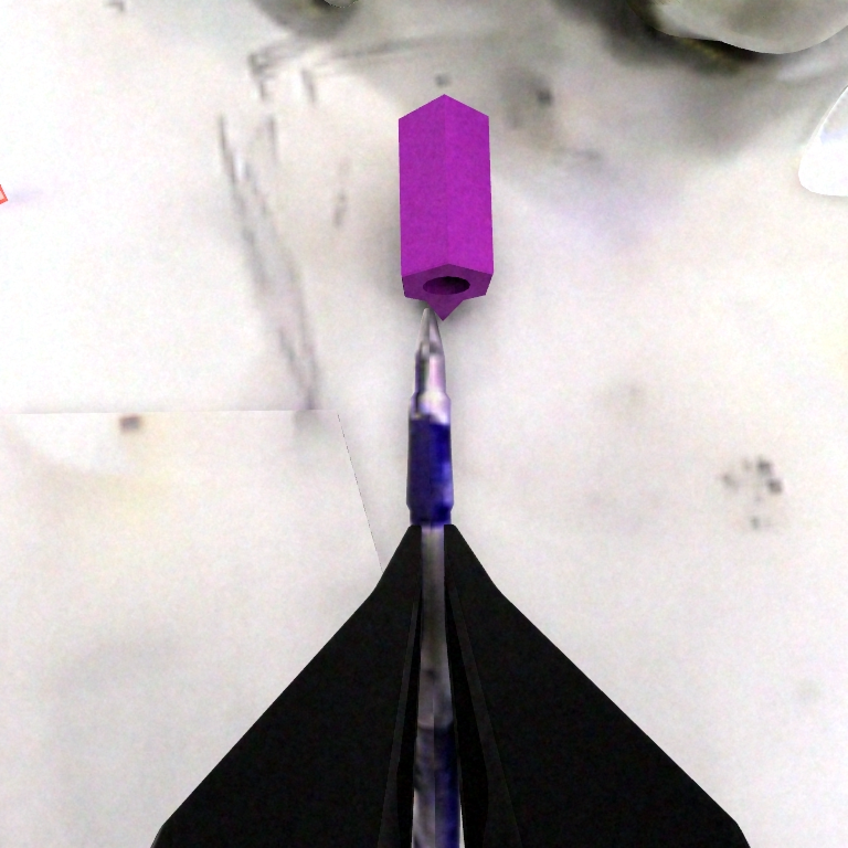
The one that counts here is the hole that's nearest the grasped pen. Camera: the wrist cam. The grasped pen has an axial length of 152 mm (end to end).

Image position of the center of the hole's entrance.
(446, 286)
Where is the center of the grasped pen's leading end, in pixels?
(428, 309)
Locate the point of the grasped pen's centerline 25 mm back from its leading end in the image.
(429, 396)
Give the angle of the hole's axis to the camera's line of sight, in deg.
67
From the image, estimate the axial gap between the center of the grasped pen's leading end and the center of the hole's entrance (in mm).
5.8
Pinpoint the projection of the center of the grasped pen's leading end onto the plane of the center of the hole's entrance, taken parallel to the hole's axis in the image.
(428, 289)
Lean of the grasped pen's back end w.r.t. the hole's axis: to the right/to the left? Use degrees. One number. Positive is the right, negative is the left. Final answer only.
-1
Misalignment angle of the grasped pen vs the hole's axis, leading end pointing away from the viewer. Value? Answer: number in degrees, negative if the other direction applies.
1
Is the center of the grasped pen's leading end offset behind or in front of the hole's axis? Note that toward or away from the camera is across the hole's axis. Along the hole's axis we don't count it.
behind
